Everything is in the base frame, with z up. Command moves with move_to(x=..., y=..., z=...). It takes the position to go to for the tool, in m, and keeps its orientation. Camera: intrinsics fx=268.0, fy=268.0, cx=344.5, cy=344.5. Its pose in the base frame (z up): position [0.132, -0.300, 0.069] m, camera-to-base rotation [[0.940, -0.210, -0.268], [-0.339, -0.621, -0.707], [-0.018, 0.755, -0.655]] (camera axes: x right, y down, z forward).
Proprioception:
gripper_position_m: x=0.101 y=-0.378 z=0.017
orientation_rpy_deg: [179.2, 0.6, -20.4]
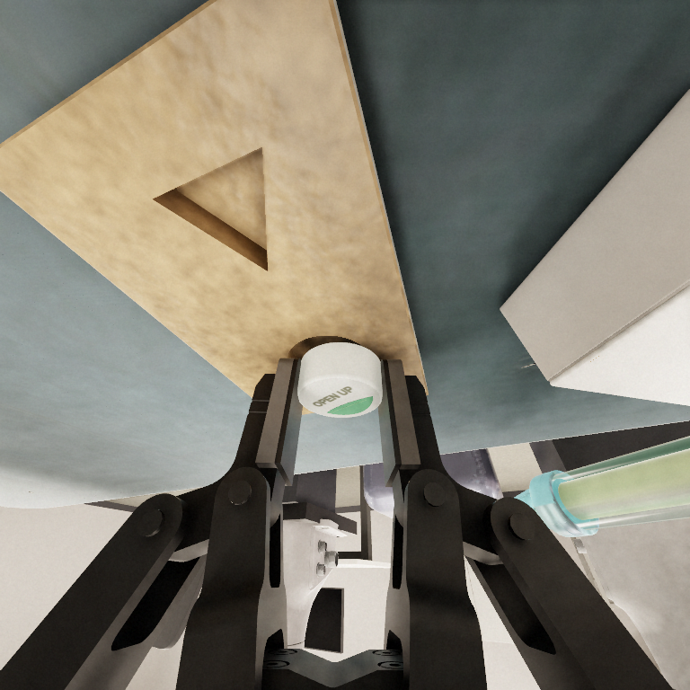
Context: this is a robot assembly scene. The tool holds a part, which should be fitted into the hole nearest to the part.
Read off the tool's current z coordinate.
0.017 m
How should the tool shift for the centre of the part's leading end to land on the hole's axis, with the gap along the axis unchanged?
move_to(x=0.097, y=-0.377, z=0.017)
